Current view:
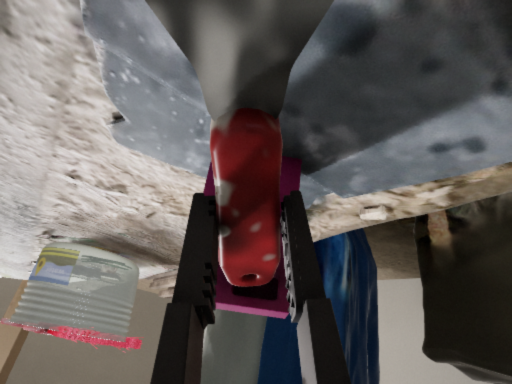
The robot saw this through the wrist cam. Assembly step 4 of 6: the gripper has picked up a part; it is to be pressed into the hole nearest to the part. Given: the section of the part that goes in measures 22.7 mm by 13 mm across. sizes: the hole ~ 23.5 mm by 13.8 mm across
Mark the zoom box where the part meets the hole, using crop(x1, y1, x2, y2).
crop(150, 160, 300, 310)
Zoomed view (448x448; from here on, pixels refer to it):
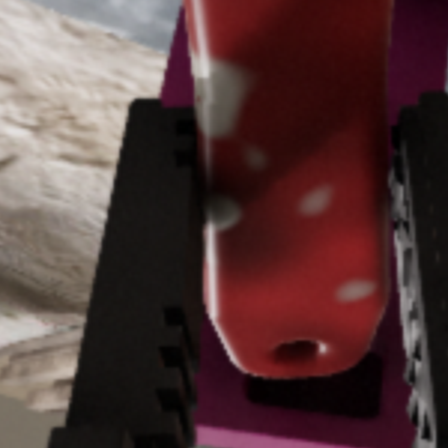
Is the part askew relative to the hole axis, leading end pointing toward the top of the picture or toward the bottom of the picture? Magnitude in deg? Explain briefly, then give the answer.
Leading end at [298, 343]
50 mm back along its center line: [293, 184]
If it were straight, that would be at [293, 245]
The difference has a component of 62.9 px toward the top of the picture
At about 7.84 px/mm, that's 62.9 / 7.84 = 8.0 mm
Its tail end leans asin(8.0 / 50) = 9° that way, so its leading end points toward the bottom of the picture
Answer: 9° down
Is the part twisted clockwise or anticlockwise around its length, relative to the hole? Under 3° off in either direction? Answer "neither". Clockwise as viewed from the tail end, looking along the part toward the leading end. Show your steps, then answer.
Across its leading end, its midline runs from [257, 345] to [338, 341]
Matched to the hole, that would run from [258, 338] to [338, 348]
So it's rolled about 11° anticlockwise
Answer: Anticlockwise
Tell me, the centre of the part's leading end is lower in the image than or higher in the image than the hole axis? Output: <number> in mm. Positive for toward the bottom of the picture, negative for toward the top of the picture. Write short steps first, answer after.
Leading end at [298, 343], hole at [316, 369]
Gap along the axis ≈ 4.6 mm
Pushed straight in, it lands at [298, 349]
Its miss has a component of 19.6 px toward the top of the picture
Scale that way ≈ 6.03 px/mm
Offset = 19.6 / 6.03 = 3.3 mm
Answer: -3.3
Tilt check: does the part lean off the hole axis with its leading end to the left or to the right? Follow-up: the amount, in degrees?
0°
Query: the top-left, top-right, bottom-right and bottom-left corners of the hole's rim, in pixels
[253, 319], [390, 337], [381, 421], [239, 401]
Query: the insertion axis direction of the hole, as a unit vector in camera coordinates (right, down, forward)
[-0.01, 0.46, 0.89]
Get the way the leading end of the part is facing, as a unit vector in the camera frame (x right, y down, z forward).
[0.00, 0.60, 0.80]
